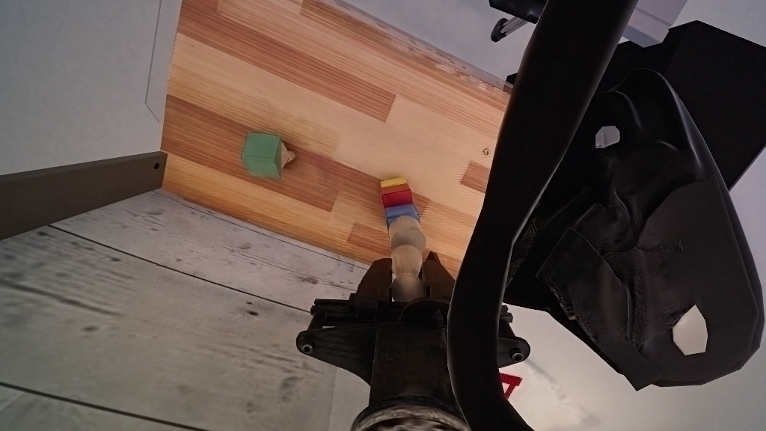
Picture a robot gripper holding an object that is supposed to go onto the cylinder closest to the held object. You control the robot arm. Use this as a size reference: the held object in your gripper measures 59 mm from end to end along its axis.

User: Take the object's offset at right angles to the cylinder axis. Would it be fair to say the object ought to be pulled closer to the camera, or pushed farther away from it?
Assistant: pulled

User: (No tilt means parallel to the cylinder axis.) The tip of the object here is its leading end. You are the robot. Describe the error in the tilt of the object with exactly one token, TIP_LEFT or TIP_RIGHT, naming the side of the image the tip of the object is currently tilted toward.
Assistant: TIP_RIGHT

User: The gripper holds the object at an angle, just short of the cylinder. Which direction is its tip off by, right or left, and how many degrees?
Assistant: Right, 4 degrees

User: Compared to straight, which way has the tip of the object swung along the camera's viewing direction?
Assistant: Away from the camera

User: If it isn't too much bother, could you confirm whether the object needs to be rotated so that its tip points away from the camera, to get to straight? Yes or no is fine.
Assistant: No

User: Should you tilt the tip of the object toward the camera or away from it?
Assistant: toward

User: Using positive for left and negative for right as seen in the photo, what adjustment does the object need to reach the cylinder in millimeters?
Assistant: -5.1 mm

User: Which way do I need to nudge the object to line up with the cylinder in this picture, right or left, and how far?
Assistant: Right, 5.1 mm
